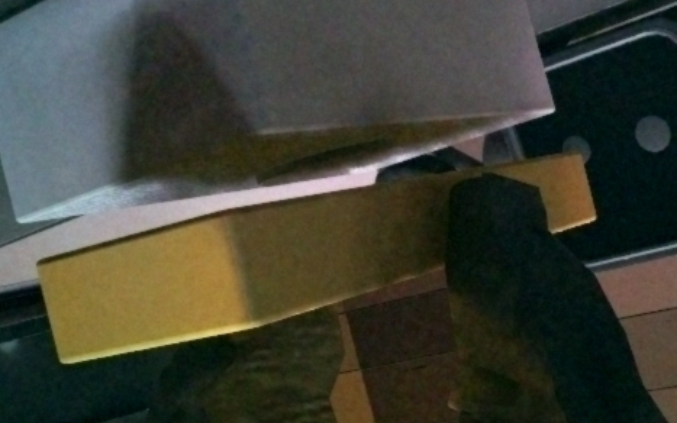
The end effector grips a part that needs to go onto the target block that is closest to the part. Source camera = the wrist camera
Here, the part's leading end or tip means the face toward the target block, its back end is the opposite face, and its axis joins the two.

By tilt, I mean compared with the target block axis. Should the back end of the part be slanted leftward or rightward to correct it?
It should be slanted rightward.

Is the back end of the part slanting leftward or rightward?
It slants leftward.

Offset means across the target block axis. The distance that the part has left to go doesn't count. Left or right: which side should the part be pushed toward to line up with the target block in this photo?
left

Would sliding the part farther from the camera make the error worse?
No
